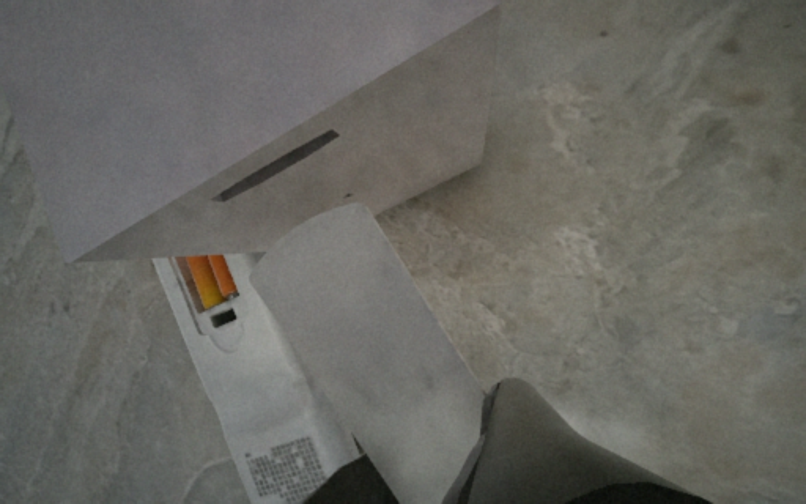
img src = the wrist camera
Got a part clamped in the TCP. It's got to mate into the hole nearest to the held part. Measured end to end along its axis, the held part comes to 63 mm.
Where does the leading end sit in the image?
(295,229)
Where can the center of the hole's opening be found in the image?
(273,168)
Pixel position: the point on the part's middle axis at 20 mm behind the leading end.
(360,327)
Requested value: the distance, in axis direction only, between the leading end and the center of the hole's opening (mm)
11.8
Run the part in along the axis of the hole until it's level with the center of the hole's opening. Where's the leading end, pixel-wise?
(269,165)
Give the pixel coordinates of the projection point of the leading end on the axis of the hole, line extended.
(298,230)
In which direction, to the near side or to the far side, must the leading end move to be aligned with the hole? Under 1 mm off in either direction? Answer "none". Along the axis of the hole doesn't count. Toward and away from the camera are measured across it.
Far side
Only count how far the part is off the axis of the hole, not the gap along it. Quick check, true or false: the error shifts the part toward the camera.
True
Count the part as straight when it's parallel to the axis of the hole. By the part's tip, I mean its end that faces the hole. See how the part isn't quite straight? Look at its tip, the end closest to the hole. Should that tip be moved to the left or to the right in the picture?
Right
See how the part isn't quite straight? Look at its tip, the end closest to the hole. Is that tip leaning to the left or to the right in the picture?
Left
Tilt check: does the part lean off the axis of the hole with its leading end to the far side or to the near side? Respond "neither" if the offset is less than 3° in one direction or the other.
Near side
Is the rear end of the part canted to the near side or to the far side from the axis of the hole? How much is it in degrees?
4° to the far side
